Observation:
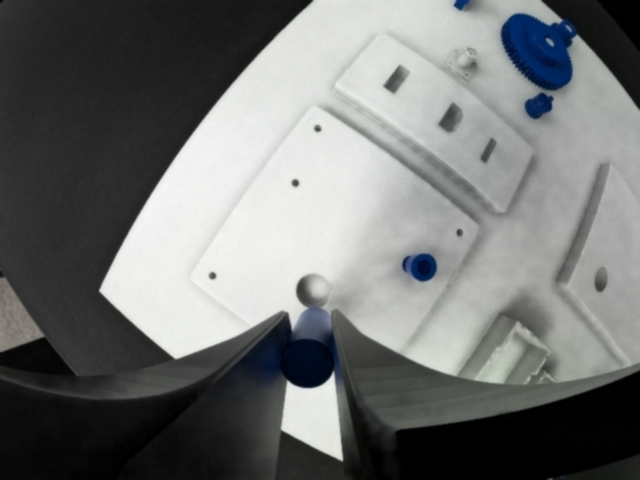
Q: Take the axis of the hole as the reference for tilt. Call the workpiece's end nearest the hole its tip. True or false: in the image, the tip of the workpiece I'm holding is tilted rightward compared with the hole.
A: True
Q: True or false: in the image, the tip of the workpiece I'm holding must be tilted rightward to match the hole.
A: False
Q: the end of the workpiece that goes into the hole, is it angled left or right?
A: right
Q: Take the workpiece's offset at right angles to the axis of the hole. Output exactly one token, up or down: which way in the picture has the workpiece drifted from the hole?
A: down
